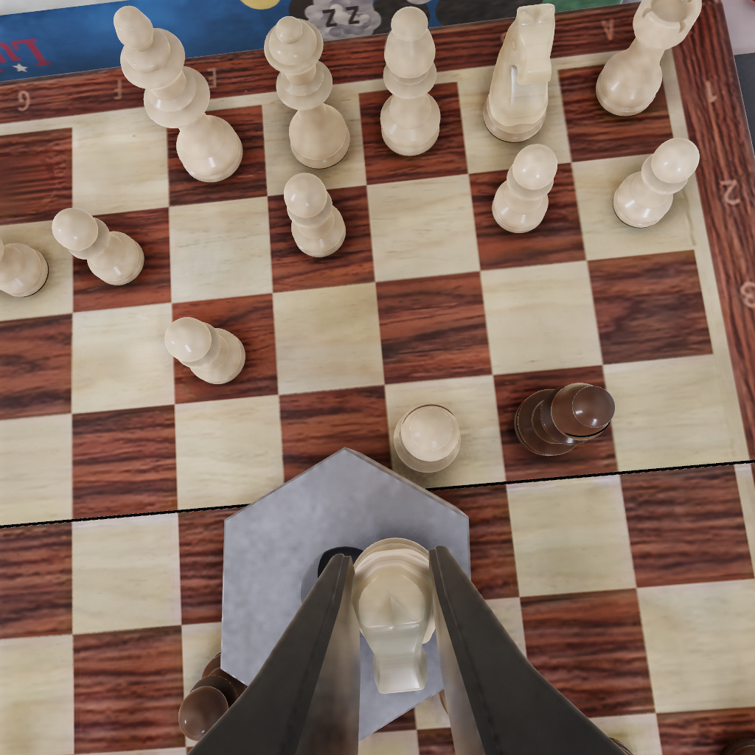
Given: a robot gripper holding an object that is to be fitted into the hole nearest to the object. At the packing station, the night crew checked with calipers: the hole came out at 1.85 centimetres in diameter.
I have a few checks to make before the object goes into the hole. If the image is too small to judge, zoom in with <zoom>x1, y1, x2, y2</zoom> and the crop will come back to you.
<zoom>190, 370, 500, 680</zoom>
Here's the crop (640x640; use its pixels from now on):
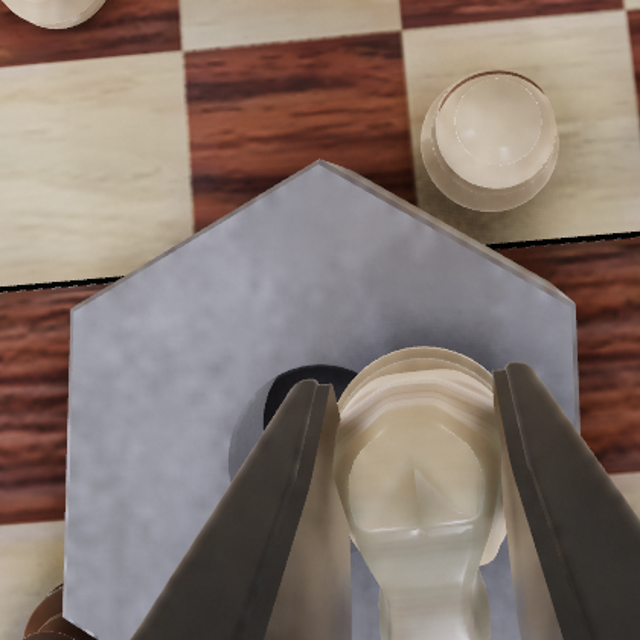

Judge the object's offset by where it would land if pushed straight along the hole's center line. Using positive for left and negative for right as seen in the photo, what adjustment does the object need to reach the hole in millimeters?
+10.8 mm

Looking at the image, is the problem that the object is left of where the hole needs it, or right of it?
It's right of it.

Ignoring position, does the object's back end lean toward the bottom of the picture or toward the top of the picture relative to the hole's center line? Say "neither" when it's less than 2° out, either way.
neither

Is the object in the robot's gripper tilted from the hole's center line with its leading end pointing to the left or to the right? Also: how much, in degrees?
1° left

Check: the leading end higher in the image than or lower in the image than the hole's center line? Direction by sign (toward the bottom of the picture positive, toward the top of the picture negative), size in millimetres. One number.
-3.3

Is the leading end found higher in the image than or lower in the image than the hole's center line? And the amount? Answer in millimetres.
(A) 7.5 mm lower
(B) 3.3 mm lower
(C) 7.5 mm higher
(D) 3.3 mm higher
D
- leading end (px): (425, 444)
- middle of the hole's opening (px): (320, 460)
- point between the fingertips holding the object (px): (408, 403)
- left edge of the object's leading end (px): (329, 443)
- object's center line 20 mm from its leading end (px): (424, 500)

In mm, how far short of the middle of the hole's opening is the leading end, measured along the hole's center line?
Can't tell exactly when looking along the axis: probably 0 to 14 mm. A look from the side would settle it.
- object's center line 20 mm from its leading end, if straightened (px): (417, 494)
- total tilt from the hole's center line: 2°
